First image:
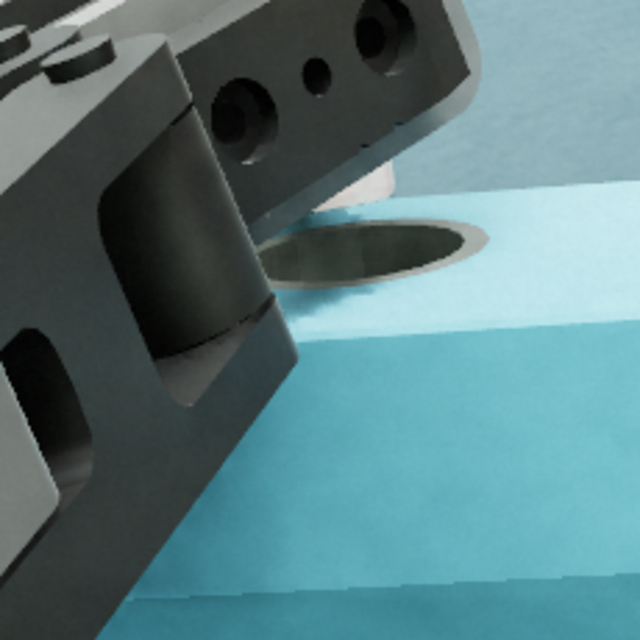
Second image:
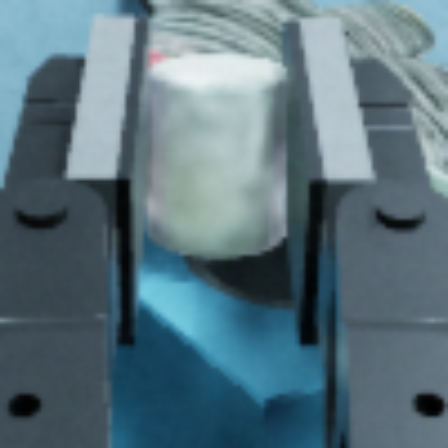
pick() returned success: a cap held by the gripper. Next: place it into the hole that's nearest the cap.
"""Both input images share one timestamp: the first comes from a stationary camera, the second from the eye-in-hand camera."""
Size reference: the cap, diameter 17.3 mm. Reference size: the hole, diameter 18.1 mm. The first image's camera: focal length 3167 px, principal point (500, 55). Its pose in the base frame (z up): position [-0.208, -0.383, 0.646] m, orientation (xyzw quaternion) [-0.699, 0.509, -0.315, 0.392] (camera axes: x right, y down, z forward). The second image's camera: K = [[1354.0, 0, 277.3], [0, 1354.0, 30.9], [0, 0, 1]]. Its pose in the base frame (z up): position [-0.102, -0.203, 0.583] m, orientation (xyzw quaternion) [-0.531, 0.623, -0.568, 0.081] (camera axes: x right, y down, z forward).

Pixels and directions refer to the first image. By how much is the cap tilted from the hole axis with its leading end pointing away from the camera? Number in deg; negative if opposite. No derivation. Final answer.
-10

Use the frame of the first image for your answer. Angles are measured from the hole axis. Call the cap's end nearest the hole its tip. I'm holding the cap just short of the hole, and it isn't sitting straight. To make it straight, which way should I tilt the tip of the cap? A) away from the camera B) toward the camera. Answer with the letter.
A

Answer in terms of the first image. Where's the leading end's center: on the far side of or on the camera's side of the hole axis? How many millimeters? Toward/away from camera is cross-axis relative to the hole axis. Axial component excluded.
Far side, 6 mm

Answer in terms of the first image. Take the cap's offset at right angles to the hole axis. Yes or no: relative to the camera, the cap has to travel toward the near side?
Yes

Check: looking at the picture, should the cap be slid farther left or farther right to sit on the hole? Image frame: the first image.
Farther right

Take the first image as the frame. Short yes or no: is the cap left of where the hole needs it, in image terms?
Yes
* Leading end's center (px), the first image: (293, 211)
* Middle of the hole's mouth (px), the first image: (355, 252)
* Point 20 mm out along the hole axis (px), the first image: (327, 16)
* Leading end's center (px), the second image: (216, 236)
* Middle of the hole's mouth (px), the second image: (271, 265)
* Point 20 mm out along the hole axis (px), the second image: (300, 117)
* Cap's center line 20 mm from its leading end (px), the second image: (219, 80)
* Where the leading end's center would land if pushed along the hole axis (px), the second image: (212, 256)
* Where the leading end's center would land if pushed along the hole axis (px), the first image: (297, 243)

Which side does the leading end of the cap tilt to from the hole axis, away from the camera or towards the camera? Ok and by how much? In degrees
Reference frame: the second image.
Towards, 5 deg

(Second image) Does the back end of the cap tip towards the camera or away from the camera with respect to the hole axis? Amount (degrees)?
Away, 5 deg
